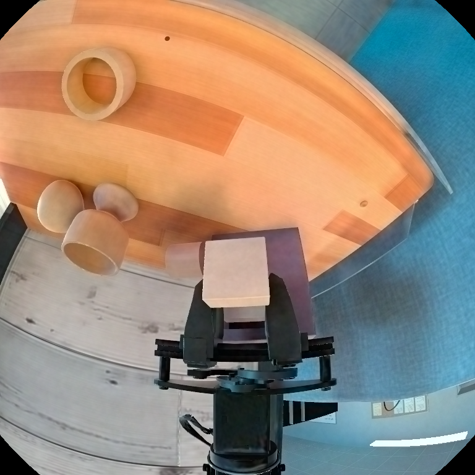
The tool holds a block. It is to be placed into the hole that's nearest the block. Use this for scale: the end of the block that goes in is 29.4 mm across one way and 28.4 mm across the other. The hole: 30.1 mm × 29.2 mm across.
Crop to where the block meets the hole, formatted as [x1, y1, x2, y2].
[180, 230, 320, 370]
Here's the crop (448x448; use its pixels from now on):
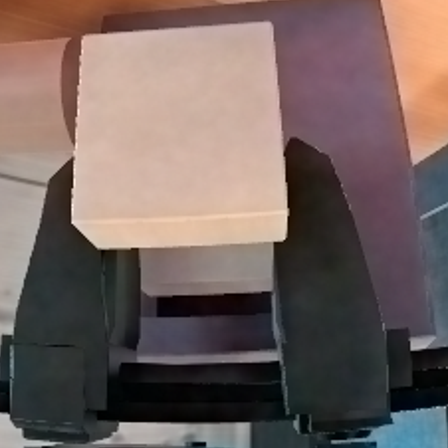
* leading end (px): (212,229)
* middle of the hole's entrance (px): (202,251)
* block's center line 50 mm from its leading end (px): (185,147)
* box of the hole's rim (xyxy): [135, 185, 271, 317]
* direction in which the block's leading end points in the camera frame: [0.12, 0.52, 0.84]
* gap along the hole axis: 3.6 mm
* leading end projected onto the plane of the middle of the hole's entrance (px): (214,234)
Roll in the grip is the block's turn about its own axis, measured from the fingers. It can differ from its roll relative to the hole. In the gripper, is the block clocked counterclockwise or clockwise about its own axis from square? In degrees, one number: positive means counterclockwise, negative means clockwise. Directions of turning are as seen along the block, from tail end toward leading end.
1
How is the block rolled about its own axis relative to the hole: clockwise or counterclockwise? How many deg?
0°
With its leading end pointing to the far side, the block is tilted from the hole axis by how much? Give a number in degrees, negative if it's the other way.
6
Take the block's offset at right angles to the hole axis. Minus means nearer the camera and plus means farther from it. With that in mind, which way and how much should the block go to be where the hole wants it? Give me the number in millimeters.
-2.6 mm
